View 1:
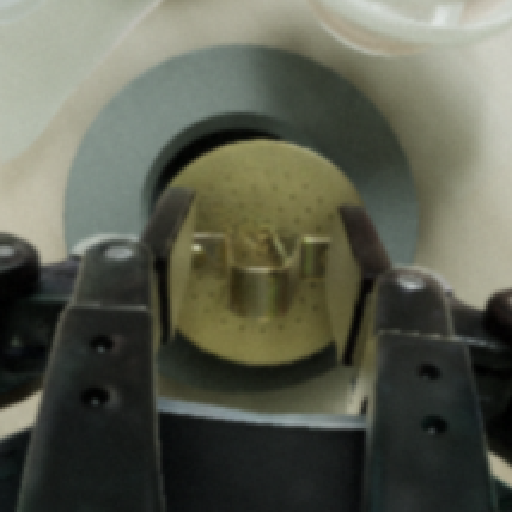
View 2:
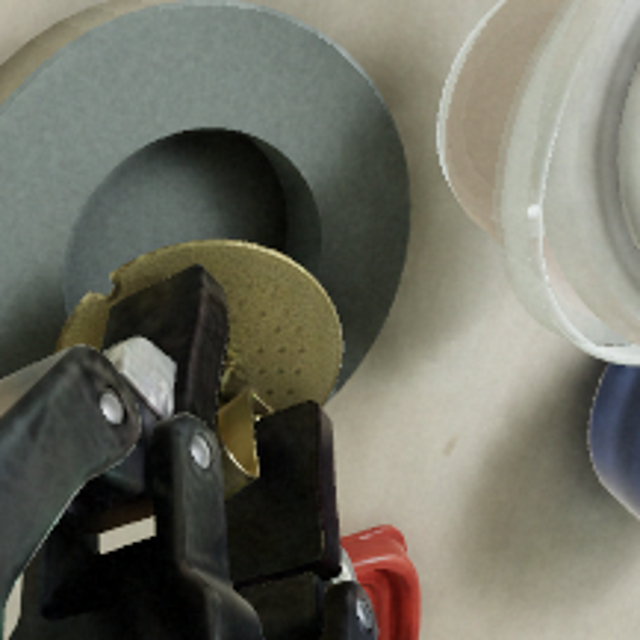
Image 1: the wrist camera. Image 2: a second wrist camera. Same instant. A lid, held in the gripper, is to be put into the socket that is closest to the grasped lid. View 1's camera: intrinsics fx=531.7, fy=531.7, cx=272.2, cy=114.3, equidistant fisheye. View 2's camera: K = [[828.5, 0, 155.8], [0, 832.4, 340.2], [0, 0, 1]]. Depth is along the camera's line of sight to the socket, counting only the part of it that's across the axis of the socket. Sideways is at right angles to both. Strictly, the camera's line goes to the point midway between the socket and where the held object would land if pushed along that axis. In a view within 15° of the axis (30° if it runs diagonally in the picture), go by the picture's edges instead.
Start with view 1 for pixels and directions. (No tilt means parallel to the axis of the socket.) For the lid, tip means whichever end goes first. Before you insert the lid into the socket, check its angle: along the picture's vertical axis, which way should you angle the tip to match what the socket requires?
Down
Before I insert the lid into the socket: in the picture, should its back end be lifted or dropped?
Lifted
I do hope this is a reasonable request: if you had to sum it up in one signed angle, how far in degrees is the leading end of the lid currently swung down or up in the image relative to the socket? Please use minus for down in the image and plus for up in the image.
+13.8°
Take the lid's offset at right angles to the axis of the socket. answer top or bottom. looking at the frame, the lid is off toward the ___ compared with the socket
bottom
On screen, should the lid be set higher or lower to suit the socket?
higher
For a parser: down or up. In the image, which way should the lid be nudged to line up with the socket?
up
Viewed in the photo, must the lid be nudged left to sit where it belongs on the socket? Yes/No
Yes
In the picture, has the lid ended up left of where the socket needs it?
No
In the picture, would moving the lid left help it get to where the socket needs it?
Yes
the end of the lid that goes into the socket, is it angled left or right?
right
